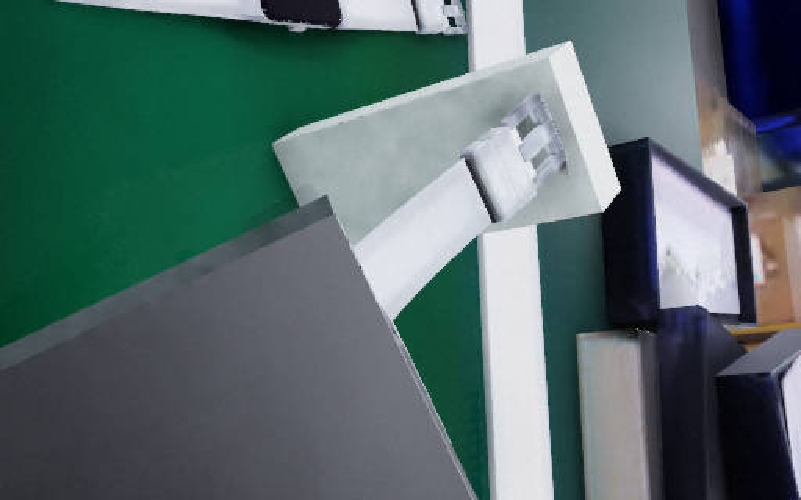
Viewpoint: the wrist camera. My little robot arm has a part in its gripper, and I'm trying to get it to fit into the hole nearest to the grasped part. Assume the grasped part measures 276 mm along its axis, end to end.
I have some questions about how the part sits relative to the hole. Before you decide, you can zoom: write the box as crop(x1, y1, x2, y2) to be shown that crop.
crop(350, 0, 620, 270)
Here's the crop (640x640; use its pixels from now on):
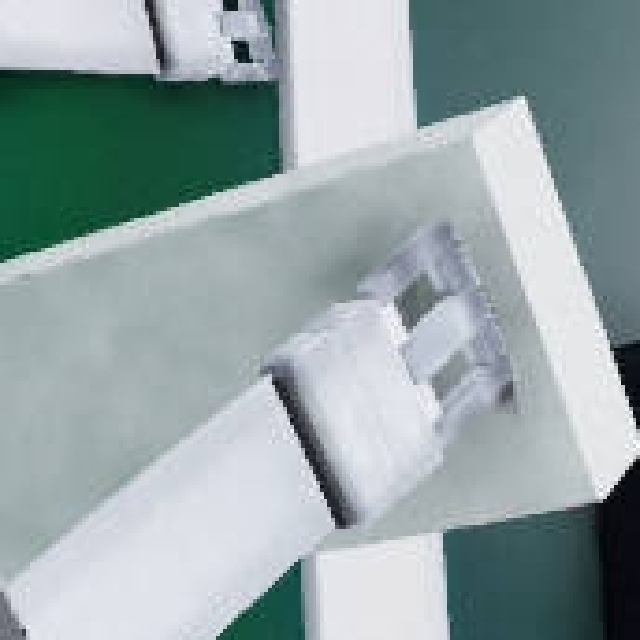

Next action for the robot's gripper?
Swing the part's rear end 9 degrees right and 9 degrees toward the top of the picture, pivoting on its leading end. Move the part 1 mm left and 6 mm toward the bottom of the picture. Then guide it straight in.

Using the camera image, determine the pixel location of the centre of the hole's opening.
[480, 327]

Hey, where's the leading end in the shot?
[481, 295]

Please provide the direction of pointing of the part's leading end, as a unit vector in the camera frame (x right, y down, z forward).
[0.61, -0.52, 0.60]

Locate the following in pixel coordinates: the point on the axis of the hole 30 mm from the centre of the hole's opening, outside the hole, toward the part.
[379, 424]

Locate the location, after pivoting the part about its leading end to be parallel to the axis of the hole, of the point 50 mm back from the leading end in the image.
[294, 468]

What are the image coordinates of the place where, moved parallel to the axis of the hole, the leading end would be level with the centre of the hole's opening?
[495, 282]
